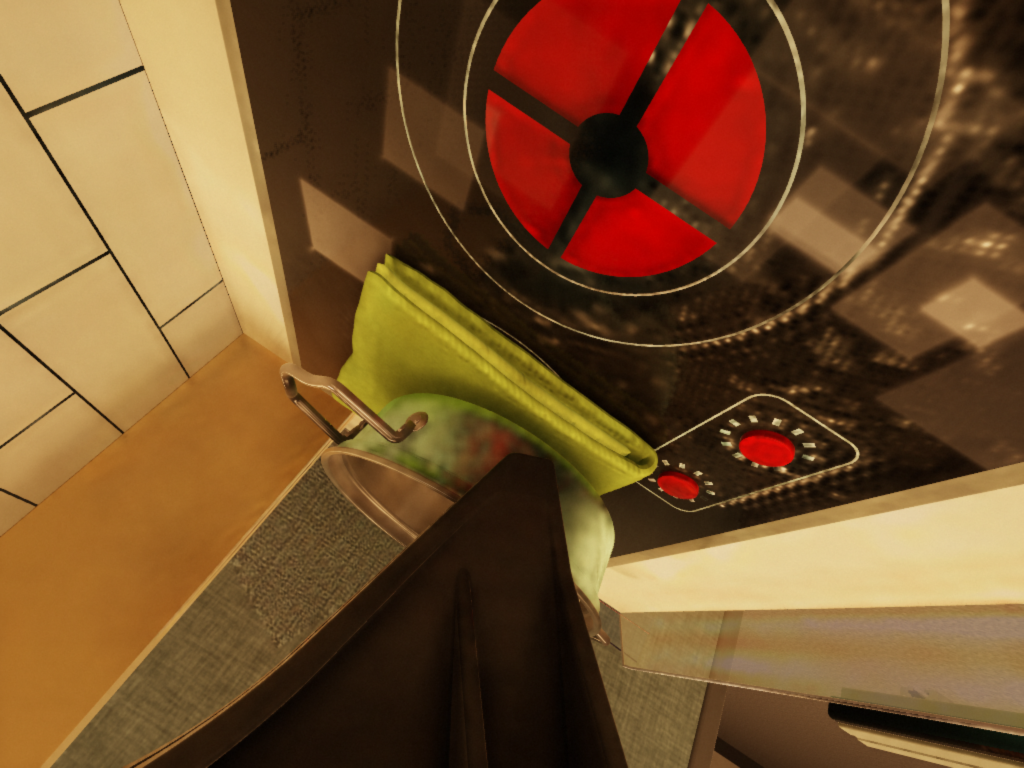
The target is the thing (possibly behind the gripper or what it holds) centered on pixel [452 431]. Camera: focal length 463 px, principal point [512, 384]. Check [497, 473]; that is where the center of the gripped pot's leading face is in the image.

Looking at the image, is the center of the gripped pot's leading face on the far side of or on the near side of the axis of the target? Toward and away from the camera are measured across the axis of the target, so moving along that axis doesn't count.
Near side

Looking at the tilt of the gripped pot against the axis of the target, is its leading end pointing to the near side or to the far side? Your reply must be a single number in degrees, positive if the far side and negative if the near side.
-1
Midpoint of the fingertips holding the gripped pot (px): [521, 463]
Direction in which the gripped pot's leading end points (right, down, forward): [0.48, -0.71, 0.52]
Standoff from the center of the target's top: 8 mm
